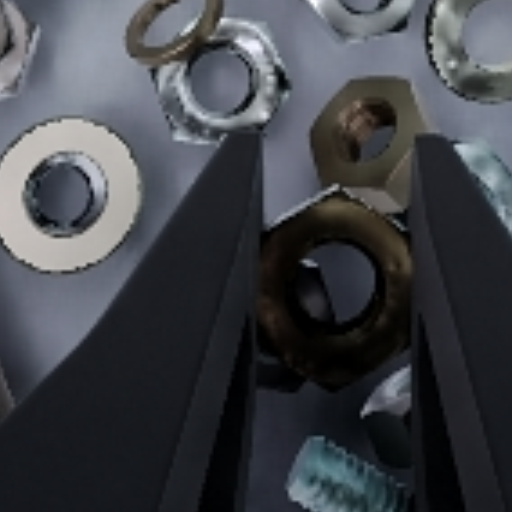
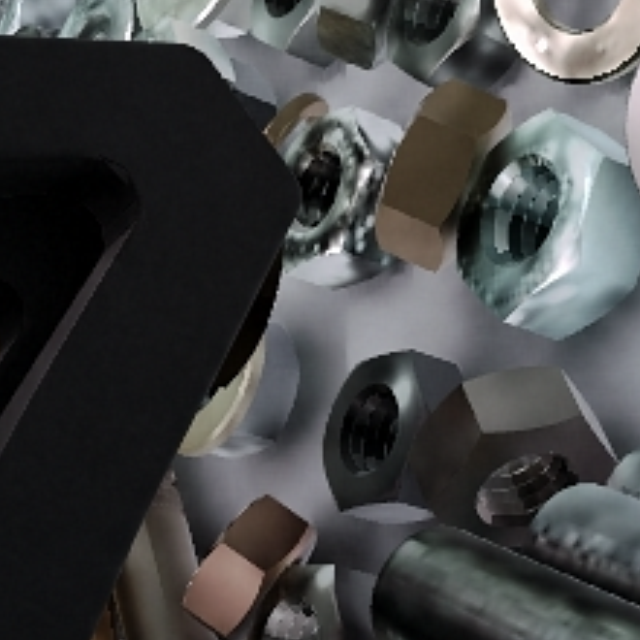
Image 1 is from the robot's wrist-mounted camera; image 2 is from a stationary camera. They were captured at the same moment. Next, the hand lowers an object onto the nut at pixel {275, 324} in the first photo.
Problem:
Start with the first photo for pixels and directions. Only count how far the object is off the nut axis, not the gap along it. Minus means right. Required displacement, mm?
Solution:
4 mm

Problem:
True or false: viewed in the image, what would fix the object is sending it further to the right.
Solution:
False

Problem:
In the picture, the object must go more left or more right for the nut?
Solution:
More left

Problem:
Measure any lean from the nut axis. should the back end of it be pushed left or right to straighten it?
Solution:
right

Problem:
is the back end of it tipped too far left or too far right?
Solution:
left

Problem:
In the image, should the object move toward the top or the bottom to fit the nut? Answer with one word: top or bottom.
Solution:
bottom

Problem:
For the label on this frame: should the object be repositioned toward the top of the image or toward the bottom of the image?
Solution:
Bottom
